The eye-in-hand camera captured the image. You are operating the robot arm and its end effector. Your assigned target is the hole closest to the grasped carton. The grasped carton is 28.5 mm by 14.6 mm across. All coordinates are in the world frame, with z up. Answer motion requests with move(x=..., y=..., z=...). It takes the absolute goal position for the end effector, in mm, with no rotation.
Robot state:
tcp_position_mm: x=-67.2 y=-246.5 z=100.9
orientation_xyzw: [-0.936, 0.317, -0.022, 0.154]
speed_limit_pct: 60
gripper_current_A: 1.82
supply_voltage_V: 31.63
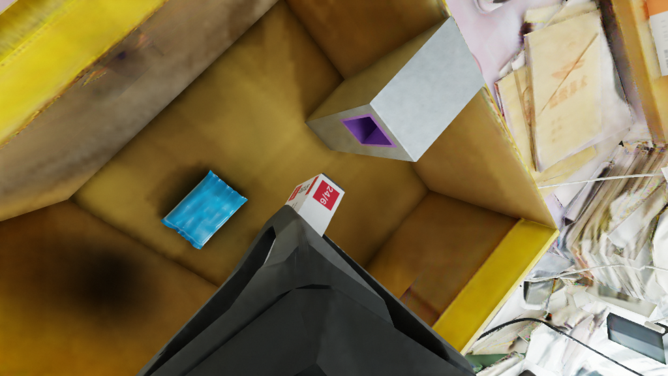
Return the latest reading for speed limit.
60%
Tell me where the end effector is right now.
x=-67.2 y=-246.5 z=100.9
